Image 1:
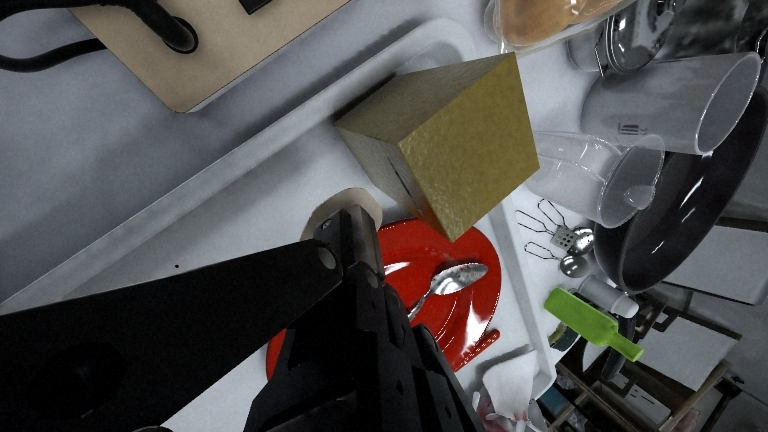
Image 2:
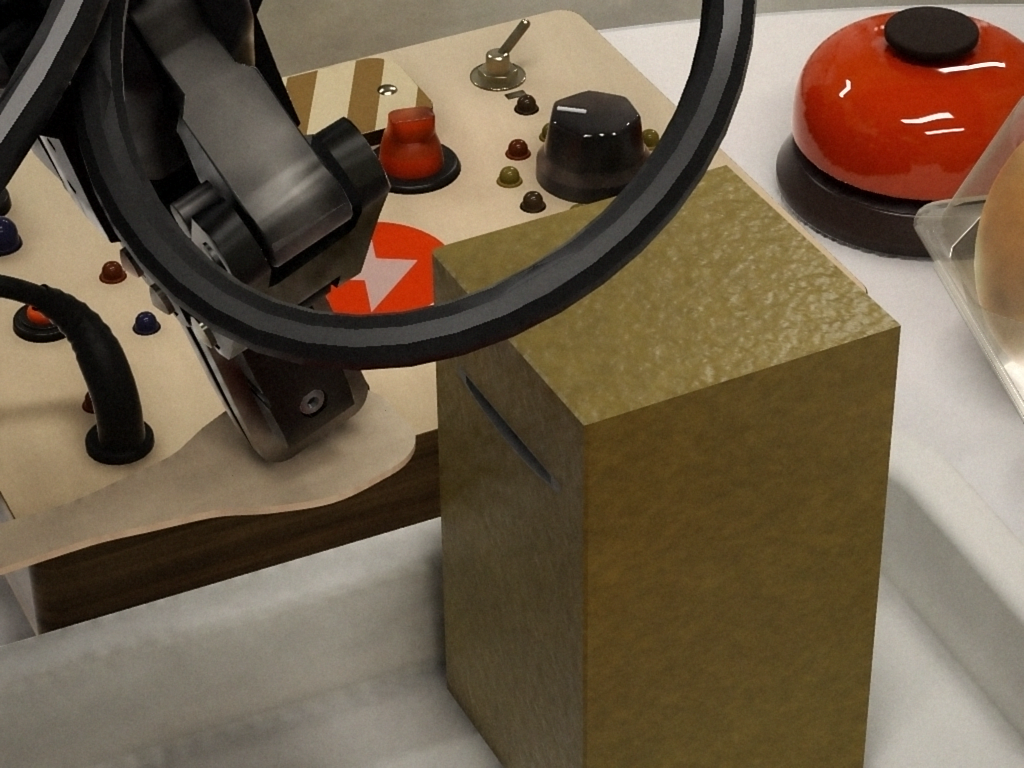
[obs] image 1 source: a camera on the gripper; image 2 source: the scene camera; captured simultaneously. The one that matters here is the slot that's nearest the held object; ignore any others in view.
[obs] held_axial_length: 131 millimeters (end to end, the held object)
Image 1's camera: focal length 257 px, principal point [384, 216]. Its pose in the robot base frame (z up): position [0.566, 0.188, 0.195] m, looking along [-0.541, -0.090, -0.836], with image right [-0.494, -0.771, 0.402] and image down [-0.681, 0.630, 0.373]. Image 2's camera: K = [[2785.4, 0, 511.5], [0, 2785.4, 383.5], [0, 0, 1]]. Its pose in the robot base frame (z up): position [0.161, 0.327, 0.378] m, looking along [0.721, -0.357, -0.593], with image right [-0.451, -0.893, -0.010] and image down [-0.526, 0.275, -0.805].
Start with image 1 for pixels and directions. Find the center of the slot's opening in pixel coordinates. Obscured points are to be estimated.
[406, 188]
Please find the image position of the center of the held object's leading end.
[373, 198]
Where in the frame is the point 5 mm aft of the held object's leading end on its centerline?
[366, 206]
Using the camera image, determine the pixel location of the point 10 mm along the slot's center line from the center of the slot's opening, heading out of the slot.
[390, 201]
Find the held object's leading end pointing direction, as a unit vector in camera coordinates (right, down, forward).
[0.72, -0.69, 0.09]
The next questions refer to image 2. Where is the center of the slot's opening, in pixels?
[507, 432]
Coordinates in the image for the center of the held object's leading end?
[399, 416]
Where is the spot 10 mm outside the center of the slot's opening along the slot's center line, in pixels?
[455, 449]
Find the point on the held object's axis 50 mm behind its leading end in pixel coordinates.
[129, 502]
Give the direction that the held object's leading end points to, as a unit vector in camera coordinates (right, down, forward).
[0.86, -0.27, 0.42]
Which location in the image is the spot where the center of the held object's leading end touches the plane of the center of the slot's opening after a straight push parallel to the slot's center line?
[484, 390]
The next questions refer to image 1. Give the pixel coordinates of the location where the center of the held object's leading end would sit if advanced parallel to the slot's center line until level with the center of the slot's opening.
[401, 176]
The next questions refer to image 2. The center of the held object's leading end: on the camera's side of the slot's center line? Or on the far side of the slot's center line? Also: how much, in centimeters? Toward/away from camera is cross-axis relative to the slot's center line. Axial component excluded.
Far side, 0.5 cm
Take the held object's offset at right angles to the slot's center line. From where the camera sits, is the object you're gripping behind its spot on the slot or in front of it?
Behind
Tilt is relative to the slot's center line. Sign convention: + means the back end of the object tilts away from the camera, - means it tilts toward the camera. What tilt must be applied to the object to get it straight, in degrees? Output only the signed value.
+4.2
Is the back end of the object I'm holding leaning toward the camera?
Yes.
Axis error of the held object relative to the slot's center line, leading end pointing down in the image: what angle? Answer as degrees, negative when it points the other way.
-0.6
